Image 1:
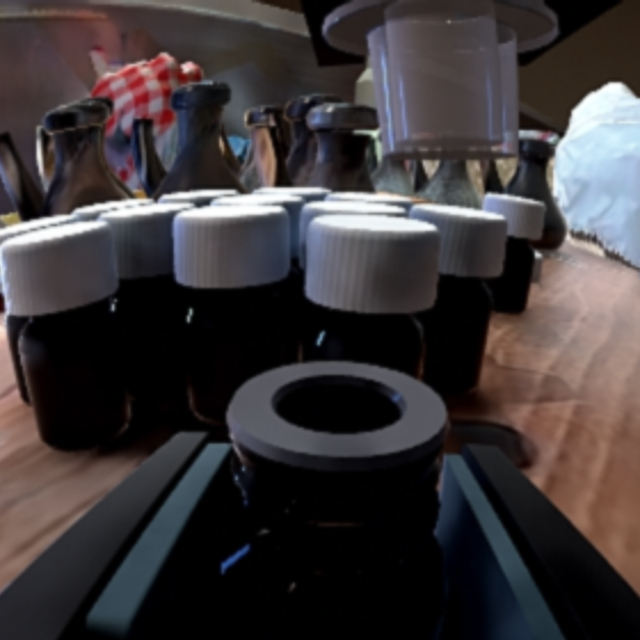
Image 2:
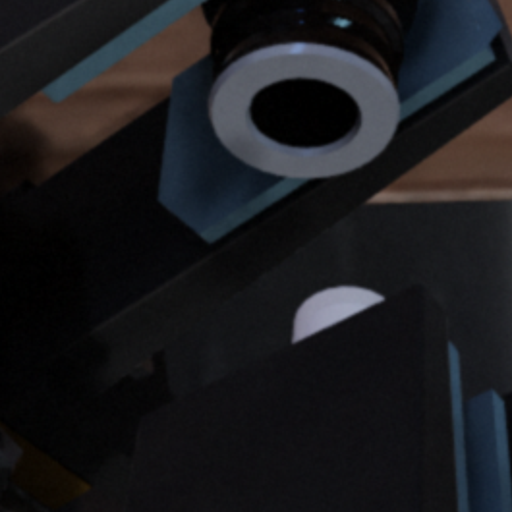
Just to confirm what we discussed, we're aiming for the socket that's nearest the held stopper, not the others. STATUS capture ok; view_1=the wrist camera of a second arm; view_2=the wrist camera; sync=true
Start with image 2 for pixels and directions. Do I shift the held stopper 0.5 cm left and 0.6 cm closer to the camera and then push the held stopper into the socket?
No. Swing the held stopper's back end 9° farther from the camera, pivoting on its leading end. Then make that move, and push it straight in.
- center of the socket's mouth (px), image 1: (339, 401)
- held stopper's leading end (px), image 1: (450, 156)
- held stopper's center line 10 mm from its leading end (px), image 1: (441, 34)
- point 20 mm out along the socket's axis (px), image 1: (350, 162)
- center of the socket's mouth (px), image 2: (303, 117)
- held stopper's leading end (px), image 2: (346, 324)
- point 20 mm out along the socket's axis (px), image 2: (297, 277)
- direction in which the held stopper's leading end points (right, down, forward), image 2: [0.05, -0.62, 0.78]
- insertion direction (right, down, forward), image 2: [0.06, -0.74, 0.67]
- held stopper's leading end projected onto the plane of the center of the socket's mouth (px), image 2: (349, 156)
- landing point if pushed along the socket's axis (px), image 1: (423, 403)
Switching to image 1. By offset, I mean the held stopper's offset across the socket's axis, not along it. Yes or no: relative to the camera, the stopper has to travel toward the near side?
Yes
